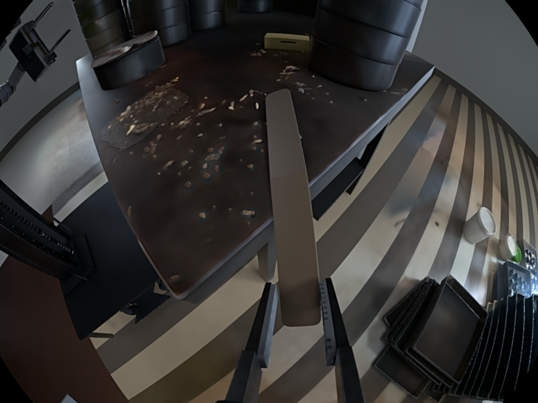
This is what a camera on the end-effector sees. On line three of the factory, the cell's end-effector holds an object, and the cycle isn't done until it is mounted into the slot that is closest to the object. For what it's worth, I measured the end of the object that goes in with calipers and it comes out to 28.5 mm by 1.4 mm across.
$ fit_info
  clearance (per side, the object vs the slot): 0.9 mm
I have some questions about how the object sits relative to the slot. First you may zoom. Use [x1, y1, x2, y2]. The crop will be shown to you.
[200, 0, 370, 170]
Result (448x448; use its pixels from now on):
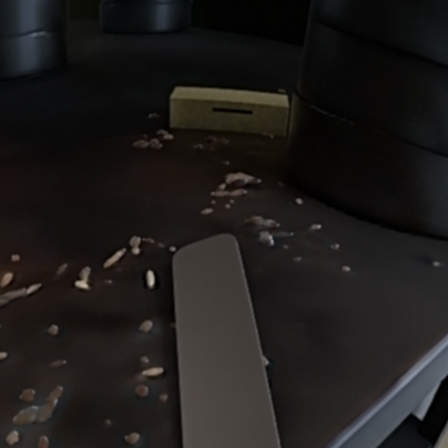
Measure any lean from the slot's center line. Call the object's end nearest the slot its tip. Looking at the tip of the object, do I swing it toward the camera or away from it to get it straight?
Away
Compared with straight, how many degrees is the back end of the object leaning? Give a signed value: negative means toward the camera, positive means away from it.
+4°
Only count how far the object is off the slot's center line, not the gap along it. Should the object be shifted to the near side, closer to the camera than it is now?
No
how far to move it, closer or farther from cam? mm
farther, 2.0 mm
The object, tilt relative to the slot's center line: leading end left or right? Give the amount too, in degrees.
10° left
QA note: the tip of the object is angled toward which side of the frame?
Left
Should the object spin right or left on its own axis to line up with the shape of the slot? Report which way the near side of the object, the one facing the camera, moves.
Right
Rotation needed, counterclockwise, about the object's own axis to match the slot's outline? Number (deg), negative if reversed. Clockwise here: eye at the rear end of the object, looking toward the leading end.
-23
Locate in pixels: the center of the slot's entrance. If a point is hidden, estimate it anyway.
(232, 110)
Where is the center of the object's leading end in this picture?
(202, 241)
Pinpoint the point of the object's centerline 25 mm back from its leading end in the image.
(207, 275)
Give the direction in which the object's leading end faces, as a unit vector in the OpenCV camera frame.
[-0.05, -0.90, 0.44]
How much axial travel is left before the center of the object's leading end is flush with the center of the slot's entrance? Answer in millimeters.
Can't tell exactly from this far: probably 185 to 232 mm. A closer look would settle it.
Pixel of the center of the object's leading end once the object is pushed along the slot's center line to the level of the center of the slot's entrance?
(229, 107)
